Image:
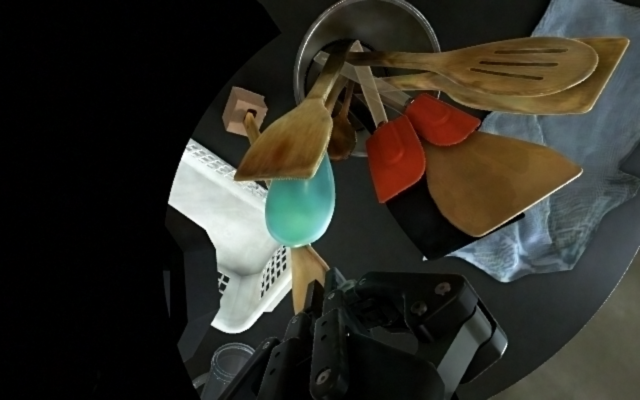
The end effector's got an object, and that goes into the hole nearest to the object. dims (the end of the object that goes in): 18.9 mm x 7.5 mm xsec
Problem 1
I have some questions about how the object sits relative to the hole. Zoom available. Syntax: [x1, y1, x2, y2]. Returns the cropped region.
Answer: [180, 80, 280, 180]
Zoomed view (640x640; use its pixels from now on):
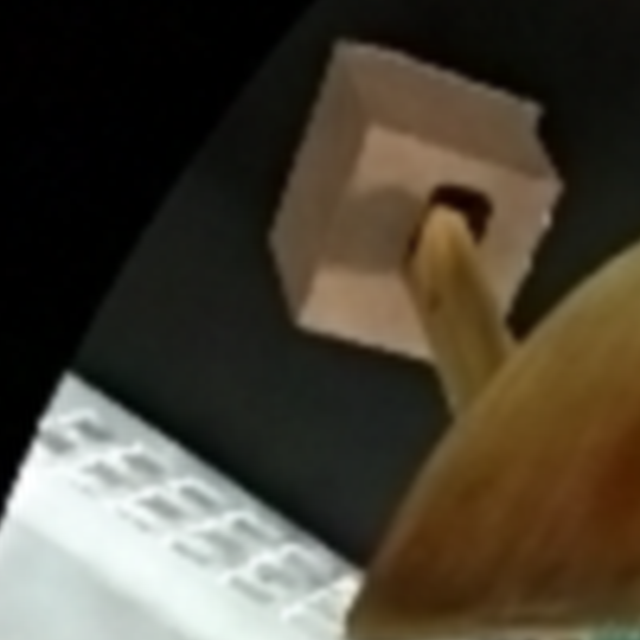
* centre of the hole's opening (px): (446, 241)
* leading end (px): (432, 246)
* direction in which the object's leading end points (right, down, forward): [-0.35, -0.70, 0.62]
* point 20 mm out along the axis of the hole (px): (467, 293)
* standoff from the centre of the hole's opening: 4.2 mm
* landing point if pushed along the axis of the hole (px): (427, 235)
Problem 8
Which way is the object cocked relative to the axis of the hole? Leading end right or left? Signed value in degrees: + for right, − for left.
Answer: +1
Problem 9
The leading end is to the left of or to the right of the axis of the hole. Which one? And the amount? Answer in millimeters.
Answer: 2.9 mm left
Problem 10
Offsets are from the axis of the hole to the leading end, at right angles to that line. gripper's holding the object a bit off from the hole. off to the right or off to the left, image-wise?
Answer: to the left
